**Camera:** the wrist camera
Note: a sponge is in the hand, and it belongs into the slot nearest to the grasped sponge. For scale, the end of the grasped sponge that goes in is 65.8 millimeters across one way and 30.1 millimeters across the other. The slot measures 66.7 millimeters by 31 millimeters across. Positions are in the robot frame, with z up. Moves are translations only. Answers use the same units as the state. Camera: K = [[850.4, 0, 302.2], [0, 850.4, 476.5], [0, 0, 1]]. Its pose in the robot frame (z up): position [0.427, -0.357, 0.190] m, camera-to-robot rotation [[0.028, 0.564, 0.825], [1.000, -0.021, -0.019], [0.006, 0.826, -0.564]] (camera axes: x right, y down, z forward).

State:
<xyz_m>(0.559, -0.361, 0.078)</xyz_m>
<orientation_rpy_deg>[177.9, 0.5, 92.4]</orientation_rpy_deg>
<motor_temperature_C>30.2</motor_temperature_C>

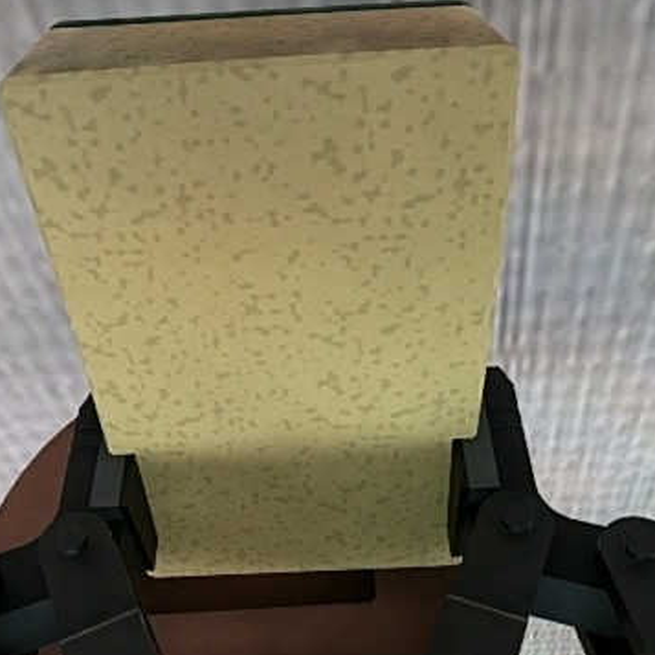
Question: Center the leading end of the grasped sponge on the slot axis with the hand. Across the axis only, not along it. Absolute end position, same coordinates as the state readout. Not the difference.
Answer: (0.561, -0.379, 0.080)
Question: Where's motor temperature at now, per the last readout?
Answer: 30.2 C
